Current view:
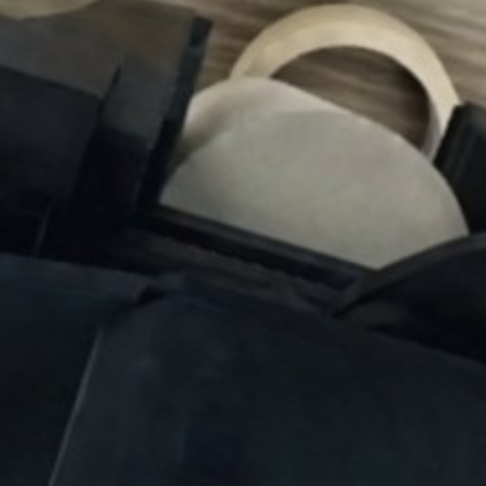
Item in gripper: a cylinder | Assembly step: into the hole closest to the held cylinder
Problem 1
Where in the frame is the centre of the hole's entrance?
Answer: (342, 141)
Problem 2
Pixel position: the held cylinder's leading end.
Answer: (251, 167)
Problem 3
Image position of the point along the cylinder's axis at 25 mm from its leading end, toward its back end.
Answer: (260, 186)
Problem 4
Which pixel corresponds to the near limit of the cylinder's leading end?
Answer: (242, 77)
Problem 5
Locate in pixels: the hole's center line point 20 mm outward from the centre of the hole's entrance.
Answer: (350, 184)
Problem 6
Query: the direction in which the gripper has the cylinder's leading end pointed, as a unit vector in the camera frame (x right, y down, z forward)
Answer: [-0.11, -0.05, 0.99]
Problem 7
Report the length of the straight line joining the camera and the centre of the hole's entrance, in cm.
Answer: 19.3 cm
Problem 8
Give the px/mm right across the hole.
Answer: 6.0
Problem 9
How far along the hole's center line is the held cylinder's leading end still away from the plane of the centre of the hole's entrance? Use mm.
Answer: 6.7 mm
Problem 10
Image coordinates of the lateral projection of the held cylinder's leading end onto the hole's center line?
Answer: (345, 155)
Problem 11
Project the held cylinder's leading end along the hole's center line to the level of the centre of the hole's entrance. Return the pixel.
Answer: (251, 153)
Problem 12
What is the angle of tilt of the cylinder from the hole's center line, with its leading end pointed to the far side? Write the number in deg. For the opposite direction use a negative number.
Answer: 13.3
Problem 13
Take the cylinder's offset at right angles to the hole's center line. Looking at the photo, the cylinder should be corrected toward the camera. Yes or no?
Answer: Yes
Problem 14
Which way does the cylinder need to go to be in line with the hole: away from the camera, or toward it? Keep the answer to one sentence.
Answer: It needs to go toward the camera.
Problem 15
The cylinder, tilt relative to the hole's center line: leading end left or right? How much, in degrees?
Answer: 4.9° left
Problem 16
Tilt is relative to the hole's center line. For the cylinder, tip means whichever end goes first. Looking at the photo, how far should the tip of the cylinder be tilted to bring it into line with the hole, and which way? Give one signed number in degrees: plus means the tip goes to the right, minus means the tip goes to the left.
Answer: 4.9°
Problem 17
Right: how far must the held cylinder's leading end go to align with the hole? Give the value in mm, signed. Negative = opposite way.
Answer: 15.2
